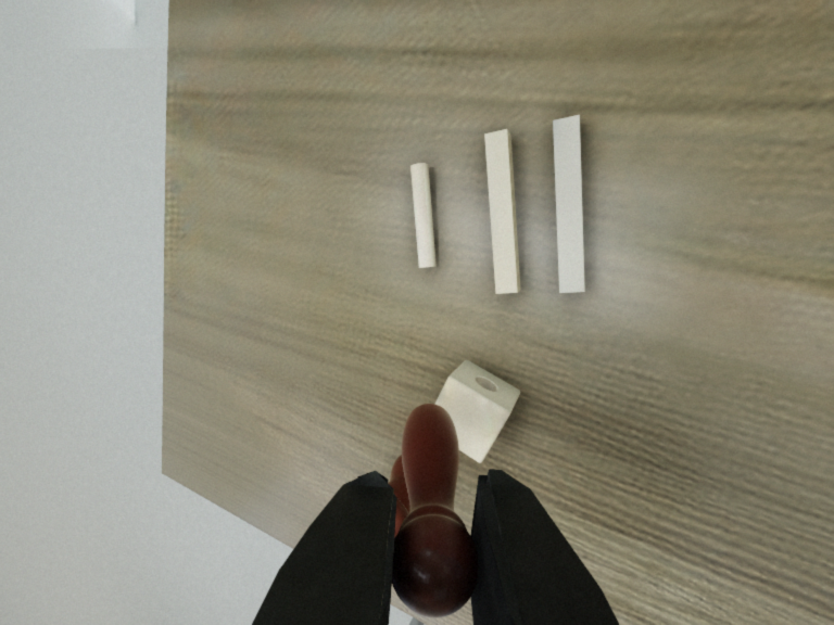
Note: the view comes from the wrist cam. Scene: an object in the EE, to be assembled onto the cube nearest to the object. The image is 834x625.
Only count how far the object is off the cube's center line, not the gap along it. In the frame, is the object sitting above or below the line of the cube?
Above

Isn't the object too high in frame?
Yes

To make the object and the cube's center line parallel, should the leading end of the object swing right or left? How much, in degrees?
right, 21.5 deg

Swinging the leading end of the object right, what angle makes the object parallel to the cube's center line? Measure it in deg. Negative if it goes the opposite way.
21.5
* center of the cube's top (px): (464, 420)
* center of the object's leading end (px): (429, 424)
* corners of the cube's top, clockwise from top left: (448, 376), (510, 413), (480, 465), (422, 427)
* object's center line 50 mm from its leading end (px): (432, 515)
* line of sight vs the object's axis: 24.9 deg
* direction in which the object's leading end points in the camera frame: [0.02, -0.14, 0.99]
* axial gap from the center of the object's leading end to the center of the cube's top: 26 mm
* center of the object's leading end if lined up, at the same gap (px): (445, 450)
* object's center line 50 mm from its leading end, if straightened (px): (358, 508)
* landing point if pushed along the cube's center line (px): (450, 398)
